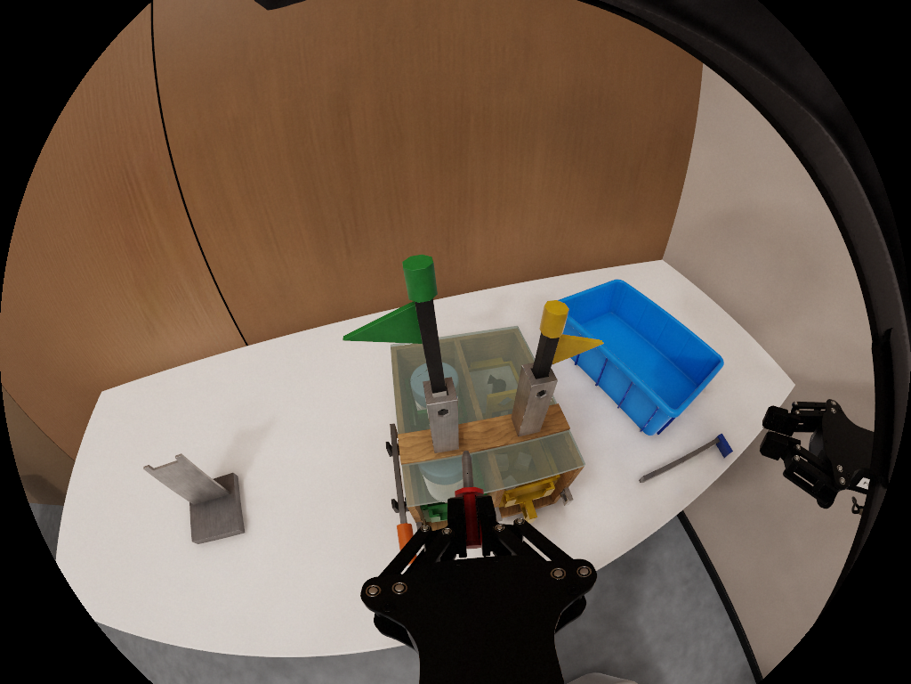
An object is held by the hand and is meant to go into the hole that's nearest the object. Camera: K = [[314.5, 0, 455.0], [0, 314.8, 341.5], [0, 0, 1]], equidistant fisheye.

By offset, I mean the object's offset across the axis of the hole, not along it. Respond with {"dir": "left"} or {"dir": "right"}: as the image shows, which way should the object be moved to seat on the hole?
{"dir": "left"}
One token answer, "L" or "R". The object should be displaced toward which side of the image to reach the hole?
L
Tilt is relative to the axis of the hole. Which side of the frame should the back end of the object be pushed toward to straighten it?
Right
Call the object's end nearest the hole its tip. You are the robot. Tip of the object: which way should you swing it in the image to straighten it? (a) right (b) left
b
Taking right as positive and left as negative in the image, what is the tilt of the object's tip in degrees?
9°
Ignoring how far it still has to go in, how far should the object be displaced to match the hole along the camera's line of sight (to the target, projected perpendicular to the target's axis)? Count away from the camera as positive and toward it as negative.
-2.6 mm
